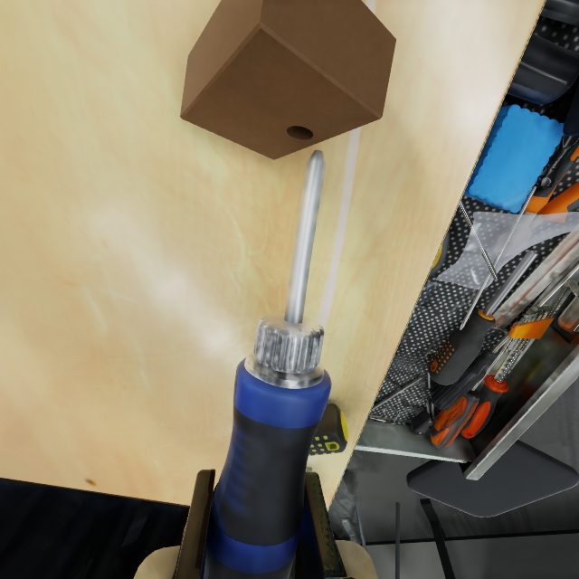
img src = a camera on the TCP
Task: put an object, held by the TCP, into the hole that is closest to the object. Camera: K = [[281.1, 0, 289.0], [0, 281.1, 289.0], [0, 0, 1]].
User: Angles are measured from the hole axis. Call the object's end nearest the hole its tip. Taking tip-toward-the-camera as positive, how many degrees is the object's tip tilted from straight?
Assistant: 4 degrees
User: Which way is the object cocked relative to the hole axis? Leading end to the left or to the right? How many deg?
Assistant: 0°
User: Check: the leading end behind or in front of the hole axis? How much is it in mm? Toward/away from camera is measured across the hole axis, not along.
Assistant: 0 mm
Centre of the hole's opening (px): (299, 133)
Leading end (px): (318, 151)
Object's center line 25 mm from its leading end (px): (305, 228)
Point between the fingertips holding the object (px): (257, 479)
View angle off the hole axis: 65°
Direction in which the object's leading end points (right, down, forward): [0.17, -0.98, -0.14]
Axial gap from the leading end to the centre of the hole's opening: 5 mm
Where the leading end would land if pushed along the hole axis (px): (321, 136)
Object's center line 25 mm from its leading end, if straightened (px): (305, 228)
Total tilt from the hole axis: 4°
